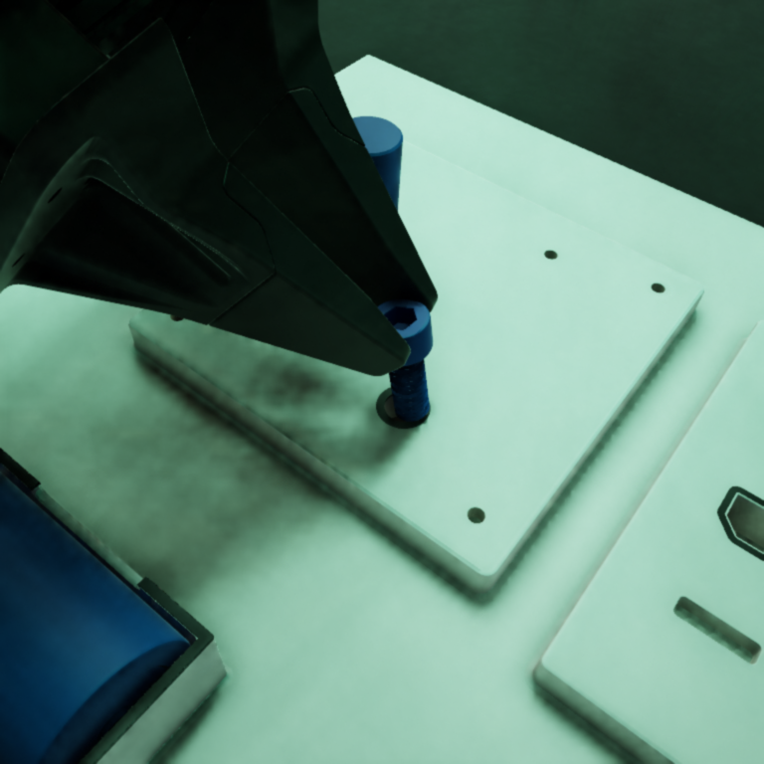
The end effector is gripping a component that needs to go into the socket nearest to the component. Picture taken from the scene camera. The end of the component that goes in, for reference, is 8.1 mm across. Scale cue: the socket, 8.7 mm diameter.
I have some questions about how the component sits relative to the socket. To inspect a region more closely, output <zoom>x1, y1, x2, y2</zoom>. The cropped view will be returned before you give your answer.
<zoom>350, 310, 500, 460</zoom>
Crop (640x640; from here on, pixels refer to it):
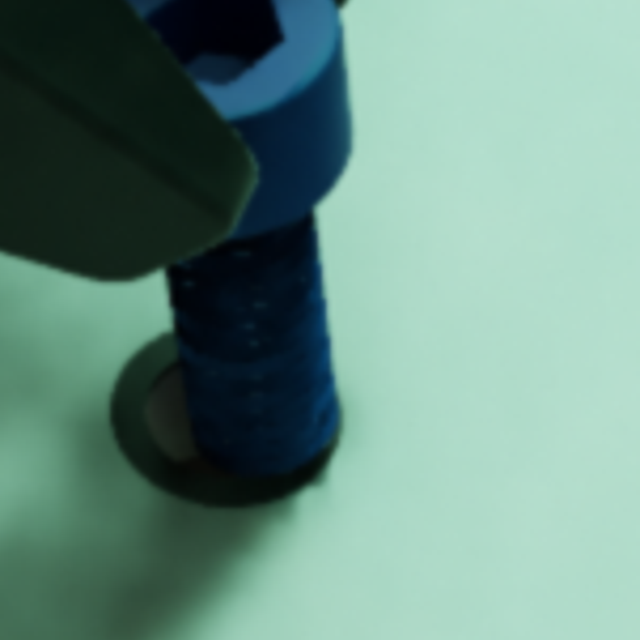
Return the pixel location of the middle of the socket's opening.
(226, 412)
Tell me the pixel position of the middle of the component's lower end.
(264, 423)
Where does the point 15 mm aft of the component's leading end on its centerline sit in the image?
(237, 228)
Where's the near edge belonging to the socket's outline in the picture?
(218, 477)
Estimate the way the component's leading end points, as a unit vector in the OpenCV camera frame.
[0.12, 0.69, 0.72]
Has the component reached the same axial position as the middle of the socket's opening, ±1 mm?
yes
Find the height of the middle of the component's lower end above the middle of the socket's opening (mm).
0.9 mm
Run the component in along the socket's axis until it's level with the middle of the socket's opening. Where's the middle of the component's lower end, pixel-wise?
(263, 433)
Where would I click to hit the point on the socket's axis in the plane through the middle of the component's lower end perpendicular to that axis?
(227, 402)
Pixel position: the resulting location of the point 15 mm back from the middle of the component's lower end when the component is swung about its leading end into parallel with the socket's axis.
(286, 244)
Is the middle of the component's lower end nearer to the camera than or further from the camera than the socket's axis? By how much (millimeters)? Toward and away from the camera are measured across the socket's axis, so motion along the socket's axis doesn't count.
nearer, 1.2 mm
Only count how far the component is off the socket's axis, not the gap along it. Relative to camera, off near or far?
Near
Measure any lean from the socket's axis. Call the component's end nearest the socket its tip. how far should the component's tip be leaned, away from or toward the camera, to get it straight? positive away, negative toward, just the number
+4°
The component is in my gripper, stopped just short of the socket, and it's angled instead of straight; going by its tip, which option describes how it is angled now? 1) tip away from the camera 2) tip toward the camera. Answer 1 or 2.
2
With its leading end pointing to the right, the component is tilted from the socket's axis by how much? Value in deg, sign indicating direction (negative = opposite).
10
